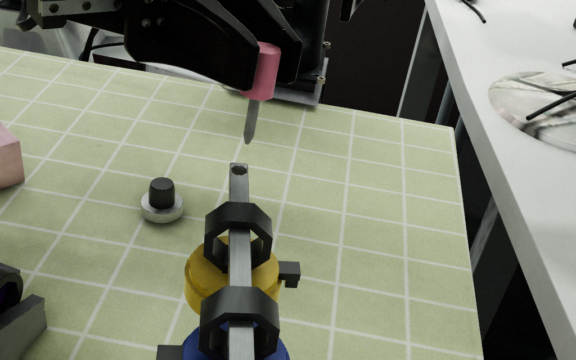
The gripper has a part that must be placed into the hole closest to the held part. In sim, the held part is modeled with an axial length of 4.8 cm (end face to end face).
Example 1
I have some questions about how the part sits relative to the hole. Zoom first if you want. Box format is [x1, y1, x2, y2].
[180, 90, 320, 230]
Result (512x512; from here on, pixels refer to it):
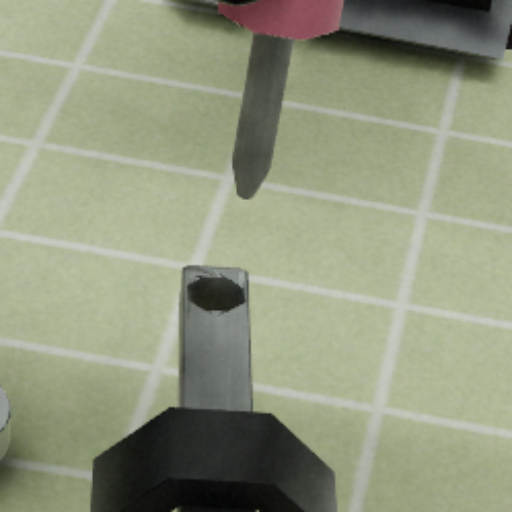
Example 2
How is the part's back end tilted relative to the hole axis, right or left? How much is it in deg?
right, 4°
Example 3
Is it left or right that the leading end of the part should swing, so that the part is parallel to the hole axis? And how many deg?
right, 4°
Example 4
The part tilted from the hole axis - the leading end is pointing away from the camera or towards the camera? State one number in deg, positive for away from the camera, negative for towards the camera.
-6
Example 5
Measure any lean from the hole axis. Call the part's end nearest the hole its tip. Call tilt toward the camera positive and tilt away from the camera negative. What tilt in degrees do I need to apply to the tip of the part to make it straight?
-6°
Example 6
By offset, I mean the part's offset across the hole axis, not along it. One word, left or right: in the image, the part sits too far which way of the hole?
right
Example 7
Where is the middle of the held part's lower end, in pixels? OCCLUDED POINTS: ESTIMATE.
[245, 196]
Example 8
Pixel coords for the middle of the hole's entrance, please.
[215, 294]
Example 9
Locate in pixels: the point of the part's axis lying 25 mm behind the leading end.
[276, 20]
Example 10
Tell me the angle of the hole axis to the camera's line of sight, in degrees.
55°
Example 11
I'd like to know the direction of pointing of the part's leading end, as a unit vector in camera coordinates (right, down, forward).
[-0.19, 0.85, 0.49]
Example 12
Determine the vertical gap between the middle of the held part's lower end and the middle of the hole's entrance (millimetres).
15.8 mm
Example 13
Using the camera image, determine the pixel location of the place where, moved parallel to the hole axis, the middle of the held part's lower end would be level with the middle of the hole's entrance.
[234, 296]
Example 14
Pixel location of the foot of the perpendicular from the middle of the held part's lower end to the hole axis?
[225, 194]
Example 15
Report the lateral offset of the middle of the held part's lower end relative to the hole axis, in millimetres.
2.5 mm
